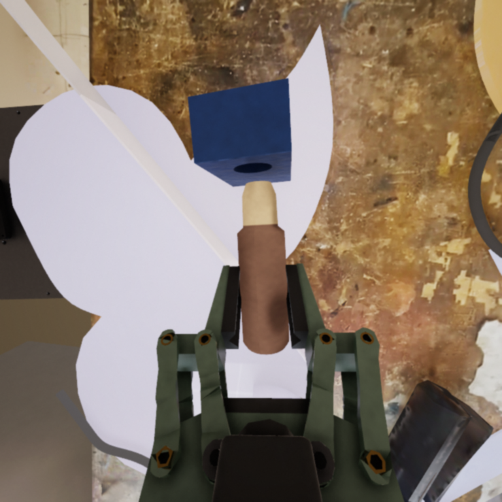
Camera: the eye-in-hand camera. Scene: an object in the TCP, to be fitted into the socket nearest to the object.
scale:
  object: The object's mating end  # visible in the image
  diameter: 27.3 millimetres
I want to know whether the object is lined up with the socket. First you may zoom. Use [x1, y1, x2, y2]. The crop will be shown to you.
[130, 110, 340, 320]
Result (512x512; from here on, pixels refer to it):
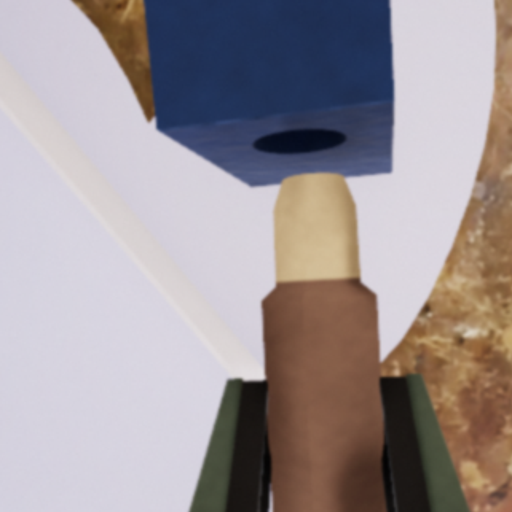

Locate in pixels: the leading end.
[312, 176]

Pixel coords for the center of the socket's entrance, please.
[299, 142]

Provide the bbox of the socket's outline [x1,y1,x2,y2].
[252, 129, 347, 153]

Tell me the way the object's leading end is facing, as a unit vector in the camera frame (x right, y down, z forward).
[-0.06, -0.99, -0.10]

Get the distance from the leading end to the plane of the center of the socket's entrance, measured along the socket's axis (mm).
11.7

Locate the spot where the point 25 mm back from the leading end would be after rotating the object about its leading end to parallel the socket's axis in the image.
[318, 263]

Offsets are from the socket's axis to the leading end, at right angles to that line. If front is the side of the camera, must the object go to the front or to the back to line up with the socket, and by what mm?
To the back, 8.6 mm.

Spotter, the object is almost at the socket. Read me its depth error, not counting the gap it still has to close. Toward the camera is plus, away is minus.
+8.6 mm

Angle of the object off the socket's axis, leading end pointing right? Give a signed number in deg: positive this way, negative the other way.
+0.8

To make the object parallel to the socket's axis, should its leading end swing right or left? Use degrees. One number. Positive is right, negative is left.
-0.8

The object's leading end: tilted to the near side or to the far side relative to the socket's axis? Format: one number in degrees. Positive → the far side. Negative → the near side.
+1.1

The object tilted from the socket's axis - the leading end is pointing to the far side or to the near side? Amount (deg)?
1.1° to the far side
